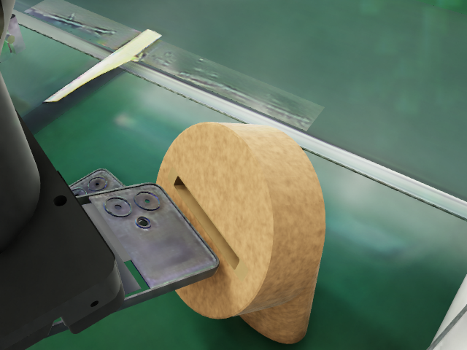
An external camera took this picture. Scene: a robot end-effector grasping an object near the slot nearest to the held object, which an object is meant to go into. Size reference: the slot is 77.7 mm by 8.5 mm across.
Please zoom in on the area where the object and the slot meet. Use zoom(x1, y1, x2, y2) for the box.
zoom(90, 110, 310, 330)
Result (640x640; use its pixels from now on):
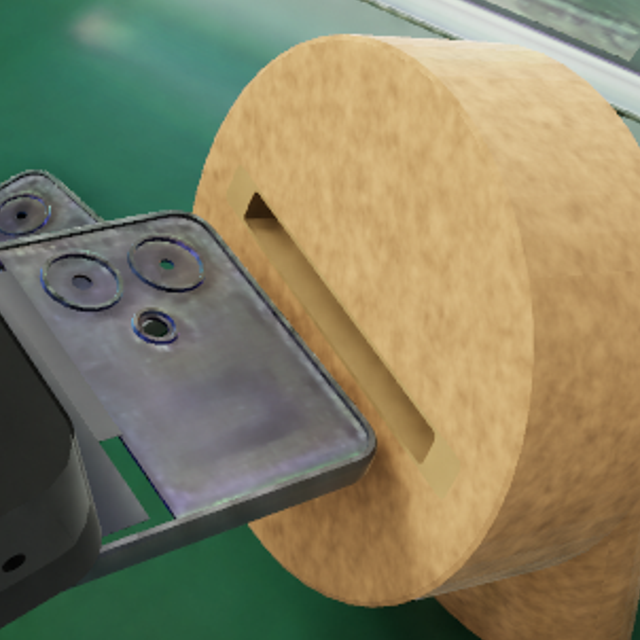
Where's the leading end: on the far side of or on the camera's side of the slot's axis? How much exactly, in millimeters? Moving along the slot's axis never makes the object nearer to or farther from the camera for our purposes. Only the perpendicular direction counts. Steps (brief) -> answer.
Leading end at (285, 330), slot at (332, 319)
Gap along the axis ≈ 6.0 mm
Pushed straight in, it lands at (308, 328)
Its miss has a component of 24.8 px away from the camera
Scale that way ≈ 2.8 px/mm
Offset = 24.8 / 2.8 = 8.9 mm
Final answer: far side, 8.9 mm
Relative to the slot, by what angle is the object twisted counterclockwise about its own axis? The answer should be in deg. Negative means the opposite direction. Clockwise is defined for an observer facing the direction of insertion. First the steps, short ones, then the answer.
Across its leading end, its midline runs from (201, 224) to (379, 448)
Matched to the slot, that would run from (199, 229) to (381, 442)
So it's rolled about 3° clockwise
Final answer: -3
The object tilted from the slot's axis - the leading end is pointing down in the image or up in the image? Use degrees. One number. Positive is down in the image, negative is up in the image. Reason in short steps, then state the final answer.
Leading end at (285, 330)
30 mm back along its center line: (166, 365)
If it were straight, that would be at (162, 342)
The difference has a component of 23.2 px down in the image
At about 5.04 px/mm, that's 23.2 / 5.04 = 4.6 mm
Its rear end leans asin(4.6 / 30) = 9° that way, so its leading end points up in the image
Final answer: -9
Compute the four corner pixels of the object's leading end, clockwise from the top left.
(205, 212), (384, 435), (373, 459), (197, 236)
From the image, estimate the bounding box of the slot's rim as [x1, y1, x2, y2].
[242, 189, 437, 466]
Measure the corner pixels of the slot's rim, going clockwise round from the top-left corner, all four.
(255, 189), (437, 436), (420, 466), (242, 218)
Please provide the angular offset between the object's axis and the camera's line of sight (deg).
55°
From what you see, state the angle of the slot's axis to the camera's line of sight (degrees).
53°
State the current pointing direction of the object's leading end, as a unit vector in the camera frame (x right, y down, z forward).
[0.74, -0.17, 0.65]
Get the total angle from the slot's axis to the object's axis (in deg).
9°
